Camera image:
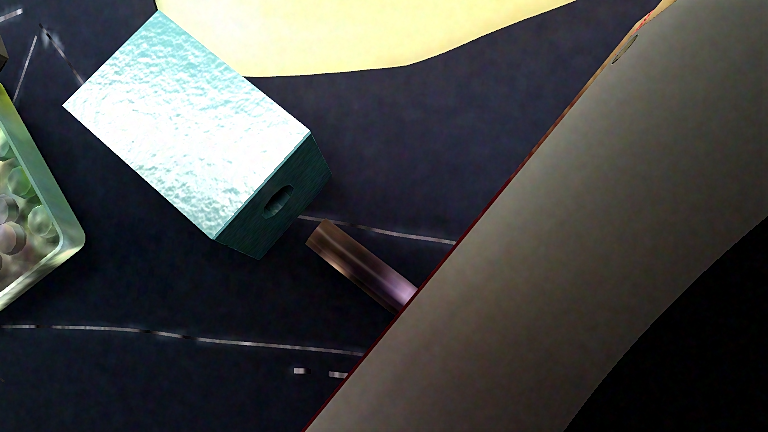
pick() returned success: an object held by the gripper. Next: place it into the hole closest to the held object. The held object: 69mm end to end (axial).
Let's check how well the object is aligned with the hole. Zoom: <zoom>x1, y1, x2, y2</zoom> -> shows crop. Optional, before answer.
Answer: <zoom>230, 130, 460, 360</zoom>
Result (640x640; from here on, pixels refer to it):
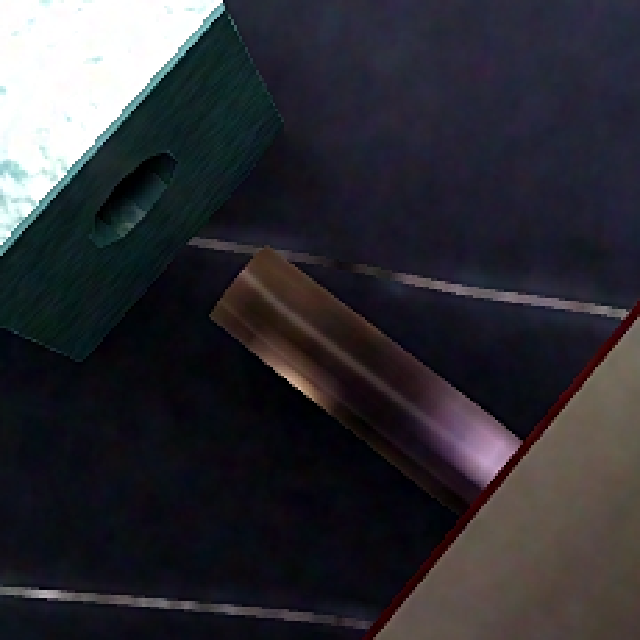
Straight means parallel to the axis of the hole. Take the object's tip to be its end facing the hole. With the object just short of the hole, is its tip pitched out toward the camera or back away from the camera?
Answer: Out toward the camera
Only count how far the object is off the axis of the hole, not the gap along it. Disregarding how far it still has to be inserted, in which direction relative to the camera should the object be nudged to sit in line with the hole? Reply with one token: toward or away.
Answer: toward
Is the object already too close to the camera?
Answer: No
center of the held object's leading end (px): (238, 282)
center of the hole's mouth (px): (134, 199)
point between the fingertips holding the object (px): (593, 558)
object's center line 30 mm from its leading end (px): (451, 448)
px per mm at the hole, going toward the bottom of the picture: 9.1
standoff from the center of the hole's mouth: 0.0139 m
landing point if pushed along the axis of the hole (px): (148, 205)
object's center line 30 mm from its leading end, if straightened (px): (444, 456)
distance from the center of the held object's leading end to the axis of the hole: 0.0046 m
